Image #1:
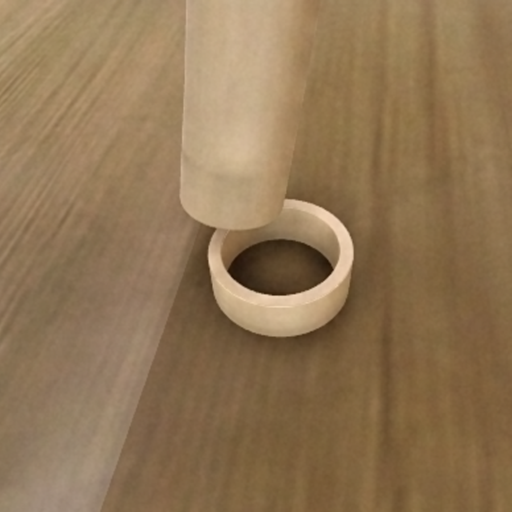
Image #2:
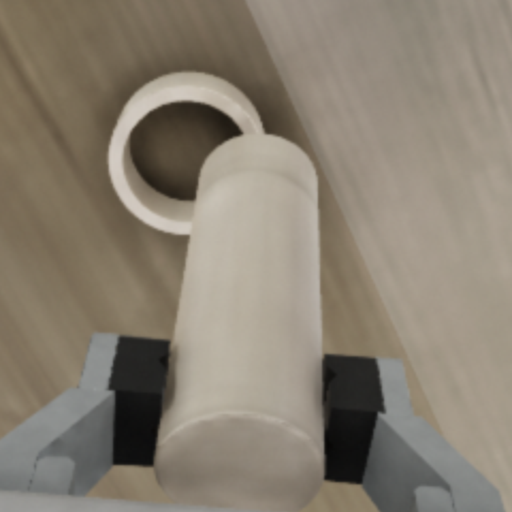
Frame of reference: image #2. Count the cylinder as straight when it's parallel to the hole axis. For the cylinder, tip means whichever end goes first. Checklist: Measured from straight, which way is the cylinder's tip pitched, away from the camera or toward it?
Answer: The tip is pitched 12.2° toward the camera.
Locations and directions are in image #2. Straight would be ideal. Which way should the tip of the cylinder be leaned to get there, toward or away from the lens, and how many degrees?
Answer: Away from the lens, 12.2°
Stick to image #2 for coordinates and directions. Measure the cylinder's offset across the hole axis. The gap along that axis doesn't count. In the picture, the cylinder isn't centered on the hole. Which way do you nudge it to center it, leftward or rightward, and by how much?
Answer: Leftward, 18.3 mm
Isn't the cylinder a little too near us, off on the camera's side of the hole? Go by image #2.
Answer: No
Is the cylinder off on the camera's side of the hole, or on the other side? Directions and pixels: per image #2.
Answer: the other side
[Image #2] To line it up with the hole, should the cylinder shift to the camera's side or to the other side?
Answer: the camera's side
